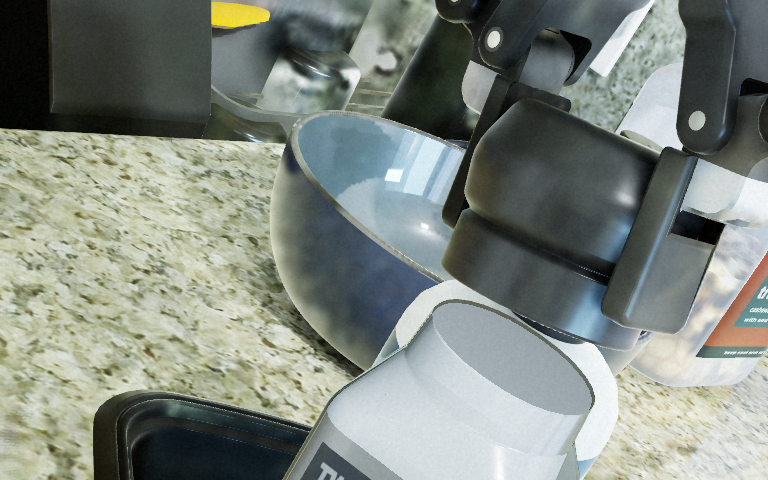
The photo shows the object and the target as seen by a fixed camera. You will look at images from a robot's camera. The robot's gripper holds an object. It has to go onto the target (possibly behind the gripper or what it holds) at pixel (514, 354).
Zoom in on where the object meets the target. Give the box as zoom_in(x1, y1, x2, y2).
zoom_in(300, 80, 700, 480)
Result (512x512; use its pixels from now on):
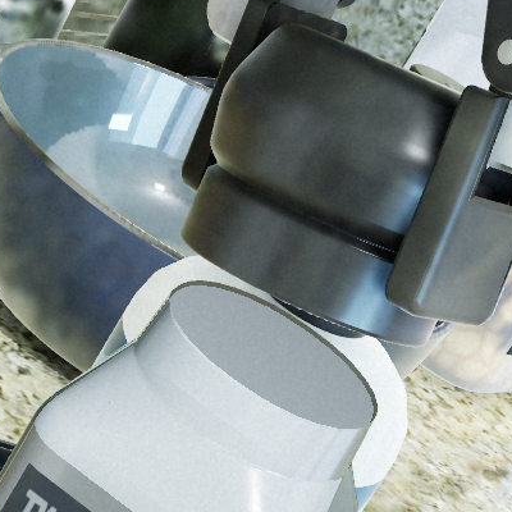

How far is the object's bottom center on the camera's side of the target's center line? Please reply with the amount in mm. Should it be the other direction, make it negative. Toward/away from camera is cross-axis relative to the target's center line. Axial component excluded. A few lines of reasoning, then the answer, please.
Bottom at (301, 289), target at (274, 351)
Gap along the axis ≈ 10.2 mm
Pushed straight on, it lands at (272, 335)
Its miss has a component of 11.9 px away from the camera
Scale that way ≈ 2.06 px/mm
Offset = 11.9 / 2.06 = 5.8 mm
Answer: -5.8

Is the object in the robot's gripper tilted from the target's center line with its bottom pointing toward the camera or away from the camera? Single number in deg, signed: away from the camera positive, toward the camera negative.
-12
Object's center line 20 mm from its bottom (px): (347, 186)
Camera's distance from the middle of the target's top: 32.5 cm
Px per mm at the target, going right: 5.8
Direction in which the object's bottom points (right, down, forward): [-0.39, 0.91, 0.14]
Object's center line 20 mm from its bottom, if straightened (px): (359, 196)
